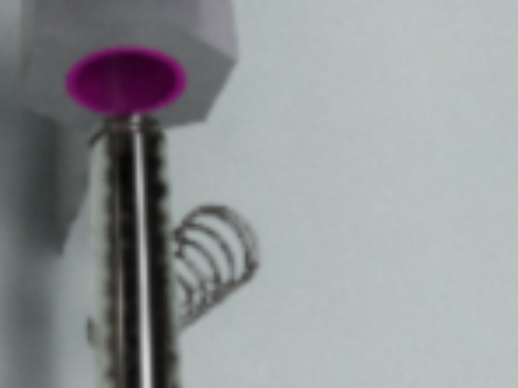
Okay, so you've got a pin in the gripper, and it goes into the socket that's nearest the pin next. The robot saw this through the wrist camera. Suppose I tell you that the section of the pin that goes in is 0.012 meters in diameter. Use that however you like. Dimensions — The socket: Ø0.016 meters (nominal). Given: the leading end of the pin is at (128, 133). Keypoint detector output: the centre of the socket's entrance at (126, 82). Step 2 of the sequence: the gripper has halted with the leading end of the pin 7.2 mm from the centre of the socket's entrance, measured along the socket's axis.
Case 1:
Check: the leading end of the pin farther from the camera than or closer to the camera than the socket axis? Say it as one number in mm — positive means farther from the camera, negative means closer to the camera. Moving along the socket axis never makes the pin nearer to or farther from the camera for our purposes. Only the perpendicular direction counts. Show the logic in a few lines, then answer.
Leading end at (128, 133), socket at (126, 82)
Gap along the axis ≈ 7.2 mm
Pushed straight in, it lands at (126, 96)
Its miss has a component of 13.4 px farther from the camera
Scale that way ≈ 3.55 px/mm
Offset = 13.4 / 3.55 = 3.8 mm
Answer: 3.8
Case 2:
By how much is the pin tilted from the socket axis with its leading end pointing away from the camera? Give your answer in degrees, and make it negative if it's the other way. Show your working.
Leading end at (128, 133)
30 mm back along its center line: (135, 305)
If it were straight, that would be at (135, 313)
The difference has a component of 6.6 px closer to the camera
At about 2.51 px/mm, that's 6.6 / 2.51 = 2.6 mm
Its rear end leans asin(2.6 / 30) = 5° that way, so its leading end points farther from the camera
Answer: 5
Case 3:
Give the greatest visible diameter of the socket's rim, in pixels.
103 px
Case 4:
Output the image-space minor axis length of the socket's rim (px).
58 px
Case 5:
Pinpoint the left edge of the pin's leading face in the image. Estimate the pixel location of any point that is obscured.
(89, 135)
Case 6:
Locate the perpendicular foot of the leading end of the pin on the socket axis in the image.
(127, 120)
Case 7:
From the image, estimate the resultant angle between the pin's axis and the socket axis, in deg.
5 deg
